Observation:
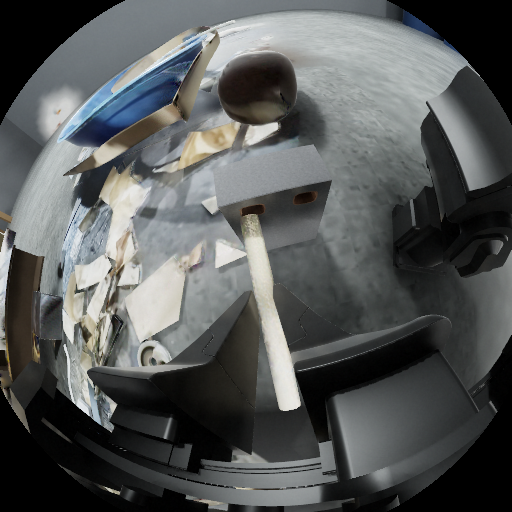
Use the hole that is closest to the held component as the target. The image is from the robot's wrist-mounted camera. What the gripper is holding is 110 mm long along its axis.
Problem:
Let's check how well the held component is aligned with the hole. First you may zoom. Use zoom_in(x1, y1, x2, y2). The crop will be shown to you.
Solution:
zoom_in(190, 190, 300, 300)
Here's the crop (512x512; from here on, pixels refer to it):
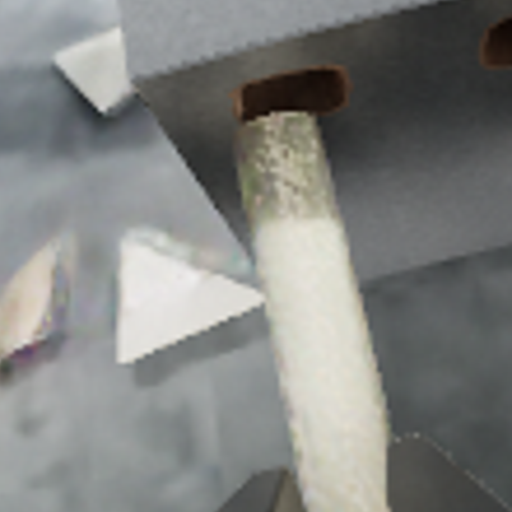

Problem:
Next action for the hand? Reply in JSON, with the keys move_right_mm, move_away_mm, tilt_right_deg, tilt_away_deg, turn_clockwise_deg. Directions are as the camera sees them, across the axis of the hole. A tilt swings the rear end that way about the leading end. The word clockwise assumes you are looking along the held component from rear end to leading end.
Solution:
{"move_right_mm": 3.1, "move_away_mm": -4.1, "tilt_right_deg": 0, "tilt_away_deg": 1, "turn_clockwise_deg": 0}

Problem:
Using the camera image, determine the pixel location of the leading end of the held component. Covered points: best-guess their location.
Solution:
(273, 127)

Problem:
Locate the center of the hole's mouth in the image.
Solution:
(291, 98)

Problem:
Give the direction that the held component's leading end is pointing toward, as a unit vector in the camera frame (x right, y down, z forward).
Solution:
[-0.20, -0.92, 0.33]

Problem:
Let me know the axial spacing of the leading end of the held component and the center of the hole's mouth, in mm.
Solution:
1.4 mm

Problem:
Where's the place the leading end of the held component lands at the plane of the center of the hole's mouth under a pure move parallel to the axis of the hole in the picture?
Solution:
(271, 118)

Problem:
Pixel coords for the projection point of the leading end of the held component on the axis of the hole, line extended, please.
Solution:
(293, 107)

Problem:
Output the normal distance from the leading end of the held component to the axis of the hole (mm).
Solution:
5.1 mm
